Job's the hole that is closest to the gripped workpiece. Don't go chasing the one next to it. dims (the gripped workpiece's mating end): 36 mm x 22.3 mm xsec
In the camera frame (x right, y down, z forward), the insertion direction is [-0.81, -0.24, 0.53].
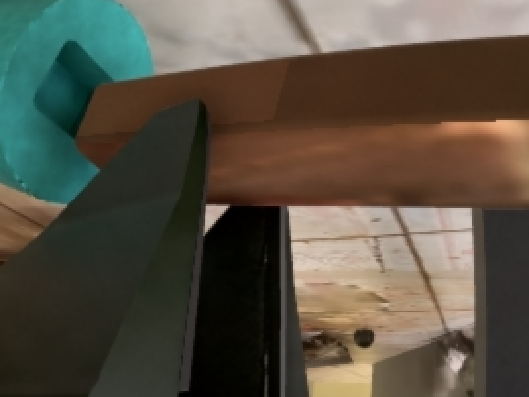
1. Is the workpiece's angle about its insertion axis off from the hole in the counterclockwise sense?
No.
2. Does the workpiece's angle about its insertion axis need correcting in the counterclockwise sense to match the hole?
Yes.
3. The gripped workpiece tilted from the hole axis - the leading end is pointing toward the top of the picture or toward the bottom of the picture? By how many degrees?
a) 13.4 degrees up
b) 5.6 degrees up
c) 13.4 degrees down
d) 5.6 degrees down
c
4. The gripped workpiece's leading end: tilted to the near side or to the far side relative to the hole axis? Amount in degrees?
1.8 degrees to the far side
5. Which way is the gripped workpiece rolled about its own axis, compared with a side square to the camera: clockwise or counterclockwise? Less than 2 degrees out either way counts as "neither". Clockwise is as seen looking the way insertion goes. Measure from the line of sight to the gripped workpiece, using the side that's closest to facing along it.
clockwise
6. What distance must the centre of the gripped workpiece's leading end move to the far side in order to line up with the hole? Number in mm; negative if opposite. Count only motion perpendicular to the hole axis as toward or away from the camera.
-4.7
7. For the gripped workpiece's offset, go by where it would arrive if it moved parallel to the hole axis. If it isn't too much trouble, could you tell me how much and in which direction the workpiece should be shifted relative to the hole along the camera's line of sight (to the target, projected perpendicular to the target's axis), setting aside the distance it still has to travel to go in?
4.7 mm toward the camera
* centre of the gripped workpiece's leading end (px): (124, 146)
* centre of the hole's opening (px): (86, 101)
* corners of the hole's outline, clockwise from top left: (69, 35), (134, 100), (102, 161), (29, 103)
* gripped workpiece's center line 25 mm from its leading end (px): (194, 142)
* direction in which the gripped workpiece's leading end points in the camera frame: [-0.83, -0.01, 0.56]
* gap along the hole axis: 14.9 mm
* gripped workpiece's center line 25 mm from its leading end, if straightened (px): (192, 164)
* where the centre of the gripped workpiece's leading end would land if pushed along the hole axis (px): (89, 137)
